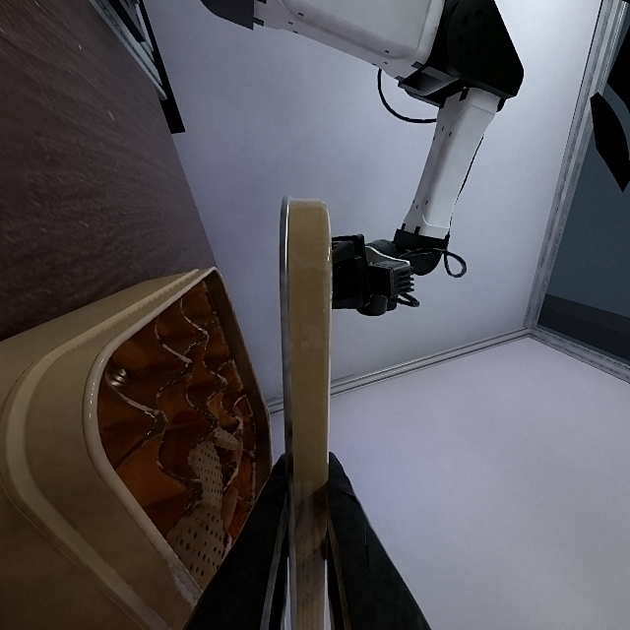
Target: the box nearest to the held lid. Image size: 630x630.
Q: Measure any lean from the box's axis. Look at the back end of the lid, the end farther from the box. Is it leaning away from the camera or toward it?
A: Toward it

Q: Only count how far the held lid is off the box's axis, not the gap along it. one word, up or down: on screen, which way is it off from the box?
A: up

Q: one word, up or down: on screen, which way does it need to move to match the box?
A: down

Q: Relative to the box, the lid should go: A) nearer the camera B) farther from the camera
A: B

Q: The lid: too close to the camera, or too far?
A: Too close

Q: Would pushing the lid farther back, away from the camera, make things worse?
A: No

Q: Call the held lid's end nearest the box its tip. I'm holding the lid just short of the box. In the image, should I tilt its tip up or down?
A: Down
